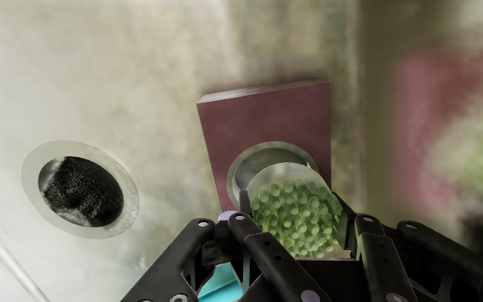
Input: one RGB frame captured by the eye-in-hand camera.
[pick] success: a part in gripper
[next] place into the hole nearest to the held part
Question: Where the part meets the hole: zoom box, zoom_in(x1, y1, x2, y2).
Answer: zoom_in(200, 100, 370, 270)
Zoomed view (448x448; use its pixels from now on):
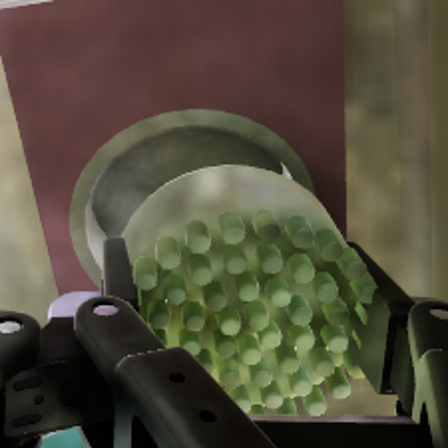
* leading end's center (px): (223,254)
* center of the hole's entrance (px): (192,223)
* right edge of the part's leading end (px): (326,233)
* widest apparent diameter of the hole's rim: 216 px
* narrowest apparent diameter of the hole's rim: 183 px
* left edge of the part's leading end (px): (123,274)
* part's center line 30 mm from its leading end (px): (244,327)
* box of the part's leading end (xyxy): [121, 163, 327, 334]
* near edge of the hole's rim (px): (169,127)
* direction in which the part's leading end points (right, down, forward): [0.00, -0.40, 0.92]
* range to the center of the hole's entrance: 18.3 cm
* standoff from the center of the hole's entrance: 0.83 cm
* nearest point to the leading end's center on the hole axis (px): (194,239)
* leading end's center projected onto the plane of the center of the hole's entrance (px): (219,238)
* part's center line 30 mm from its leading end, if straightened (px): (241,326)
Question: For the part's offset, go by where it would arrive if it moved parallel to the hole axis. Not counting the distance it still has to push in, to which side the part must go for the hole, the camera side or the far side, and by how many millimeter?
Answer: To the camera side, 6.8 mm.
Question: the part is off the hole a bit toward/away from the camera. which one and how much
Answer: away, 6.8 mm
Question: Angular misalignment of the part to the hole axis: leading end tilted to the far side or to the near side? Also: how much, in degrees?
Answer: near side, 1 degree
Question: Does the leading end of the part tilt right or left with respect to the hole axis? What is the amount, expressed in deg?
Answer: left, 1 degree
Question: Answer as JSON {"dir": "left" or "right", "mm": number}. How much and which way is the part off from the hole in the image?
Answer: {"dir": "right", "mm": 6.9}
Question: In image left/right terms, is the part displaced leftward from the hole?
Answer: No
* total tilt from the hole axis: 1 degree
